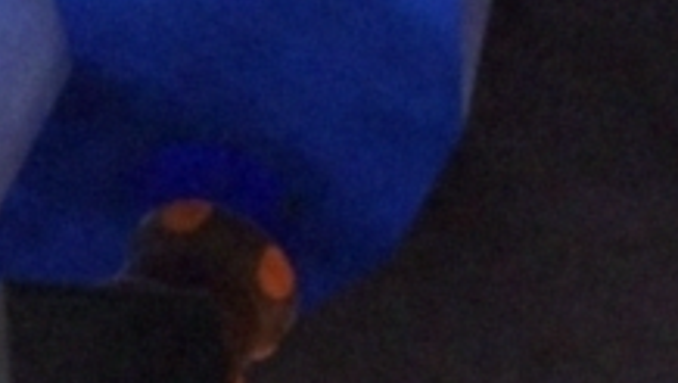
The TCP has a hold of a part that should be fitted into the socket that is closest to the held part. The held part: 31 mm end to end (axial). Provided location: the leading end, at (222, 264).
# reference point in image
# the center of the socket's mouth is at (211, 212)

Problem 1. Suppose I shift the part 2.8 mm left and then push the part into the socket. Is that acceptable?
Not yet. Tilt the part's rear end 12.4° right, pivoting on its leading end. Then make that move, and guide it straight in.

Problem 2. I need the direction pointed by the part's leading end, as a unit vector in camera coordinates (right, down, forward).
[0.49, -0.57, 0.65]

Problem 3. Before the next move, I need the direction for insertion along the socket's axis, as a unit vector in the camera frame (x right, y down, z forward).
[0.30, -0.68, 0.67]

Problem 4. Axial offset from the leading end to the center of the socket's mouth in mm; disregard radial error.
6.3 mm

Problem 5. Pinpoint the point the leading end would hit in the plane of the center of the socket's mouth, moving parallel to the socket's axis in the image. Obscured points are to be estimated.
(237, 220)

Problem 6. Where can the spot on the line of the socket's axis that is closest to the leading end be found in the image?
(195, 255)

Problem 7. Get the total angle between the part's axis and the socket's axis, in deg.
12.5°
